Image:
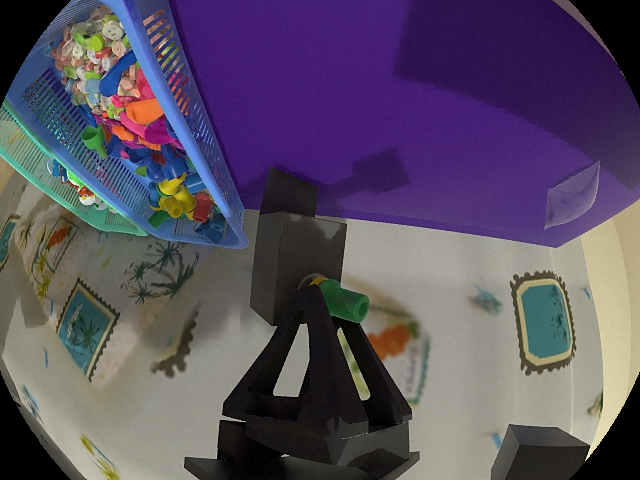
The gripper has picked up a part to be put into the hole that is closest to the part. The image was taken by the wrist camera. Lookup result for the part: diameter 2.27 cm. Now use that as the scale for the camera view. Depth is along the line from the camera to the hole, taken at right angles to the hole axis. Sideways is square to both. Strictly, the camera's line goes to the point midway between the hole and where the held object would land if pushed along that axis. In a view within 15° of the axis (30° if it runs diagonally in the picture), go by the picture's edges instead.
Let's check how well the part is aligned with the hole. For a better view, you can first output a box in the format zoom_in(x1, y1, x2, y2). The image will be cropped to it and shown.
zoom_in(230, 210, 380, 360)
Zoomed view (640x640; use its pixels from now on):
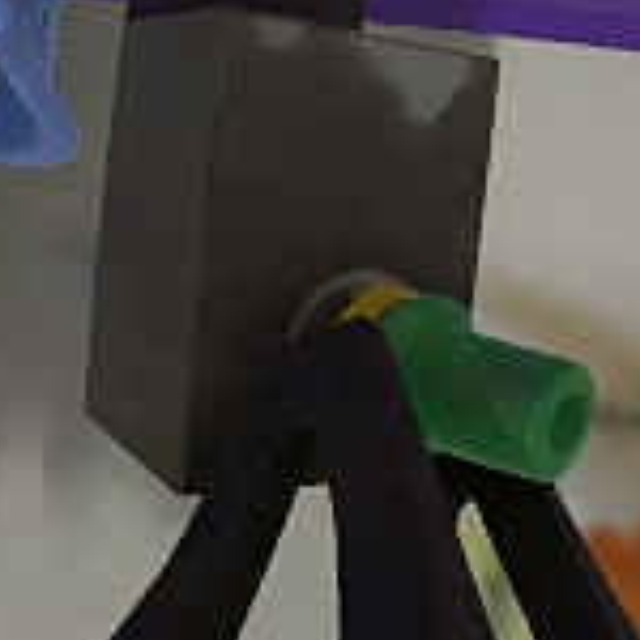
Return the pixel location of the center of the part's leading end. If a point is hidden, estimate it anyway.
(372, 364)
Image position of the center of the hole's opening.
(359, 356)
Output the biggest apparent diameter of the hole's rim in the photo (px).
153 px
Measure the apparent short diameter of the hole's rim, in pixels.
124 px
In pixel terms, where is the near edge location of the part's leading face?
(323, 342)
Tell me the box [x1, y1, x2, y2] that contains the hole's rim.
[291, 280, 421, 430]
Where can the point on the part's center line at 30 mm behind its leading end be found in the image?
(558, 421)
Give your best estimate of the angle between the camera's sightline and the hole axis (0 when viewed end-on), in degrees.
36.3 degrees
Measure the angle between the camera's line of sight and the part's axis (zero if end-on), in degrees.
51.9 degrees
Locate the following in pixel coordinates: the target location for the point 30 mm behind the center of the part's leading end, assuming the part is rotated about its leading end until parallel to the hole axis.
(518, 421)
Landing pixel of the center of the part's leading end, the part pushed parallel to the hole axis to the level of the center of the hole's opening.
(328, 345)
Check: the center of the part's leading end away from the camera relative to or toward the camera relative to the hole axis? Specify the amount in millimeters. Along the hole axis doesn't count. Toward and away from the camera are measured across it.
Toward, 6 mm
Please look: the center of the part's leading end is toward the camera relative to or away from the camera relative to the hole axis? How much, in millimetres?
Toward, 6 mm
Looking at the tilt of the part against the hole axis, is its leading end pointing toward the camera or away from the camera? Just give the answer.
Toward
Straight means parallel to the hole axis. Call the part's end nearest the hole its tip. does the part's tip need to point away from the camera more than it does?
yes
